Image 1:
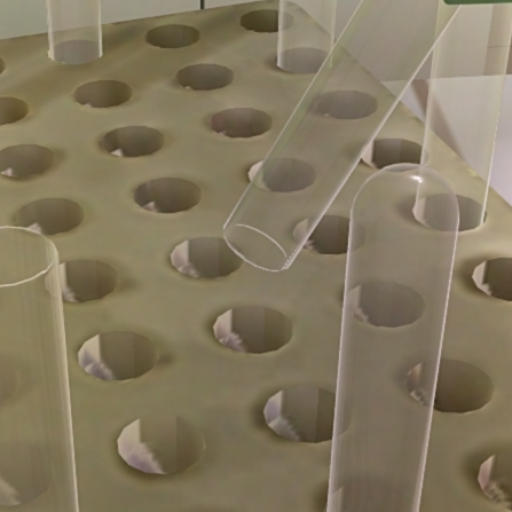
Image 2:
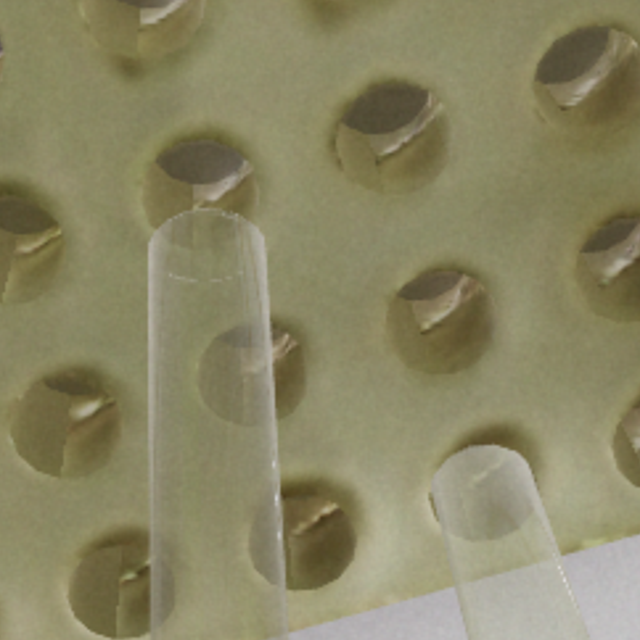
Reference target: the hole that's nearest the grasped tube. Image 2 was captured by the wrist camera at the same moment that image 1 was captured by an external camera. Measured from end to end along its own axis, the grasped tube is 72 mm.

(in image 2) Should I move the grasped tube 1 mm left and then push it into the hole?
No. Tilt the grasped tube's back end 27 deg towards the camera, pivoting on its leading end. Then make that move, and guide it straight in.
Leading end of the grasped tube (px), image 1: [255, 247]
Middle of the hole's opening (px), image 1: [253, 329]
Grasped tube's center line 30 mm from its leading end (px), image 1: [363, 77]
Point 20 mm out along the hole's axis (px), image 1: [256, 218]
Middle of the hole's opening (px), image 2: [200, 195]
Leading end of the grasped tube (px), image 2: [206, 245]
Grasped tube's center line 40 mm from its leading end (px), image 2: [219, 606]
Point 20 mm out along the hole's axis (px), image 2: [201, 266]
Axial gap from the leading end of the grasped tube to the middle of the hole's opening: 15 mm
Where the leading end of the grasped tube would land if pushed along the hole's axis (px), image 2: [205, 195]
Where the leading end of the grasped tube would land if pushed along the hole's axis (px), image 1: [253, 327]
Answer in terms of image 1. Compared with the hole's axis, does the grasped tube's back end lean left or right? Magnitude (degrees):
Right, 27 deg
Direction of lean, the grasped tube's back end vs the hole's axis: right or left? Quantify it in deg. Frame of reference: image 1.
Right, 27 deg
